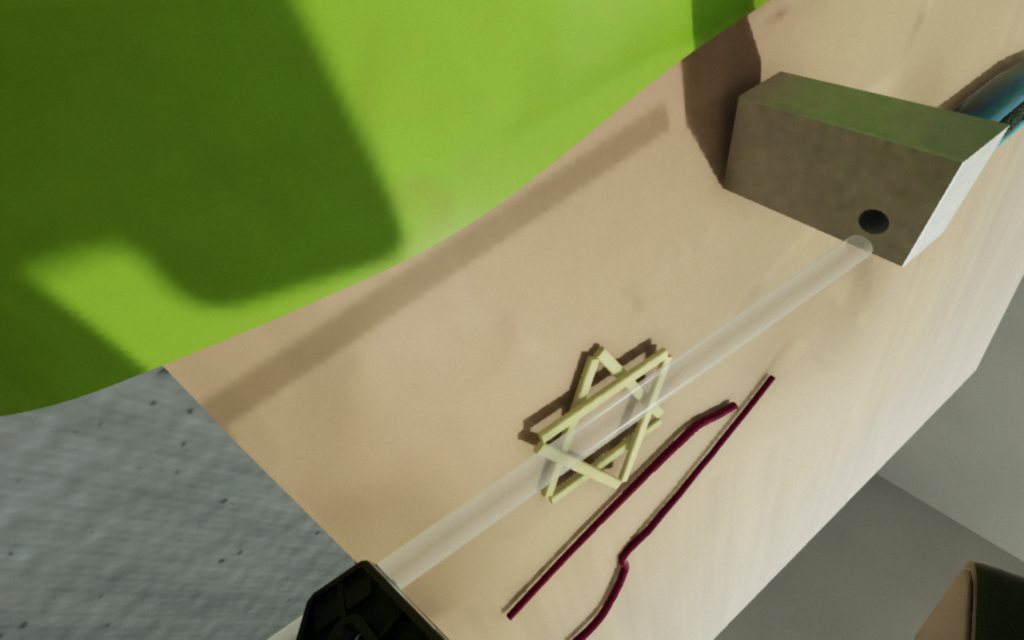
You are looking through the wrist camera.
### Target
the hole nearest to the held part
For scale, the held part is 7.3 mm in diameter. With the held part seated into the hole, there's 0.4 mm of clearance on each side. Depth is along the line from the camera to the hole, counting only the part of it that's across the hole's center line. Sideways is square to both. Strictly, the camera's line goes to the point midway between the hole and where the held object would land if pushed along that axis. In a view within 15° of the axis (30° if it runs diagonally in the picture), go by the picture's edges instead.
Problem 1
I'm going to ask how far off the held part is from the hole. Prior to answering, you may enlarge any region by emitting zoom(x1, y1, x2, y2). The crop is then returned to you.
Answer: zoom(780, 160, 960, 340)
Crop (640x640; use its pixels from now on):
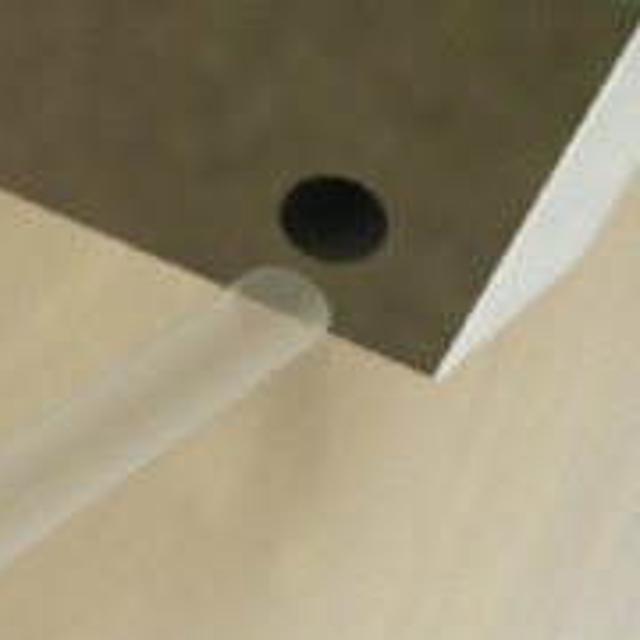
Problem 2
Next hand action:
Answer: Swing the held part's tail end 3° down in the image and 3° towards the camera, pivoting on its leading end. Move the held part 2.8 mm up in the image. Then push it straight in.
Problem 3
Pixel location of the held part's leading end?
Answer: (281, 307)
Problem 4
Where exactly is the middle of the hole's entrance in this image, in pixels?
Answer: (332, 220)
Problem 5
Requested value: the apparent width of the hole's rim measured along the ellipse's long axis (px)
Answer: 111 px
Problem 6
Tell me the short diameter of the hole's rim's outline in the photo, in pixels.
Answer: 87 px
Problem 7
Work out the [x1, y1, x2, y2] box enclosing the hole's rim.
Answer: [279, 176, 387, 263]
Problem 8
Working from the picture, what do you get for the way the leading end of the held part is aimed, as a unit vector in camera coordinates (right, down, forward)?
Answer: [0.83, -0.51, 0.21]
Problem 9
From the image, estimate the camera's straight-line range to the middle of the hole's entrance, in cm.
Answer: 17.6 cm
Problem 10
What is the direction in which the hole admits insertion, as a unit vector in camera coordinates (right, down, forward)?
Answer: [0.81, -0.53, 0.27]
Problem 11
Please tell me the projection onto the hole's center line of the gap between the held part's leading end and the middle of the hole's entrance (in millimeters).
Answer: 10.9 mm
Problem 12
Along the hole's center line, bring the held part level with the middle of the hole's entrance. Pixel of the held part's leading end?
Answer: (361, 242)
